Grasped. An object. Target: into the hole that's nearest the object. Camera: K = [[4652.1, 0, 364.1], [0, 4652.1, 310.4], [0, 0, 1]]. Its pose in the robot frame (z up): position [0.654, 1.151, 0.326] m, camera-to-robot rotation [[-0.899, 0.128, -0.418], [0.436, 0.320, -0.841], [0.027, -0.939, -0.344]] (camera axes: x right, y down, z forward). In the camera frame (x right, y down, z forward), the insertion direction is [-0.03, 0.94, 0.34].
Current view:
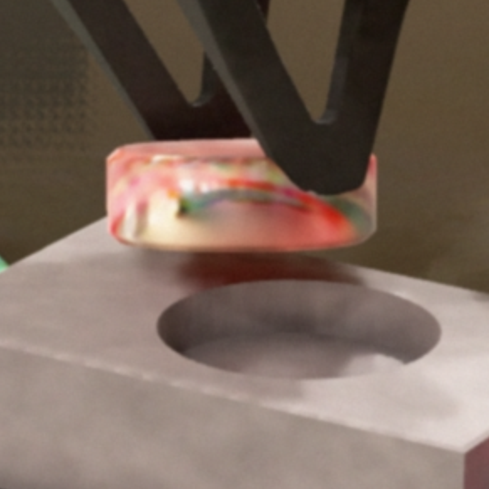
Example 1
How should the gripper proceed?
Tilt the object's back end 14° towards the camera, pivoting on its lower end. Move the object 11.4 mm right and 23.6 mm towards the camera. Then push it straight in.
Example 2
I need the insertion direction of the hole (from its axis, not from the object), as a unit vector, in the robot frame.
[0.00, 0.00, -1.00]
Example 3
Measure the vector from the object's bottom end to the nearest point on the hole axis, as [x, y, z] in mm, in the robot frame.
[-0.3, 26.2, 0.0]
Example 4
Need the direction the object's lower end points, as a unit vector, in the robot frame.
[0.08, 0.23, -0.97]
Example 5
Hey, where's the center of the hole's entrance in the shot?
(299, 328)
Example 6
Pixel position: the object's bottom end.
(241, 240)
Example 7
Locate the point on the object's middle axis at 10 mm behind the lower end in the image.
(241, 189)
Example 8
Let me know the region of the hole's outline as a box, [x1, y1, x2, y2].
[156, 279, 440, 379]
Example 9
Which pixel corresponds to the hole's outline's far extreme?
(299, 279)
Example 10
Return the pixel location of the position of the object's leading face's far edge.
(243, 228)
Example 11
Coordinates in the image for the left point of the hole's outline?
(156, 325)
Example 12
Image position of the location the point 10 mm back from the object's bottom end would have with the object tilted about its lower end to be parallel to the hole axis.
(242, 191)
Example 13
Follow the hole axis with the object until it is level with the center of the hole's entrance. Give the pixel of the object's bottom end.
(240, 285)
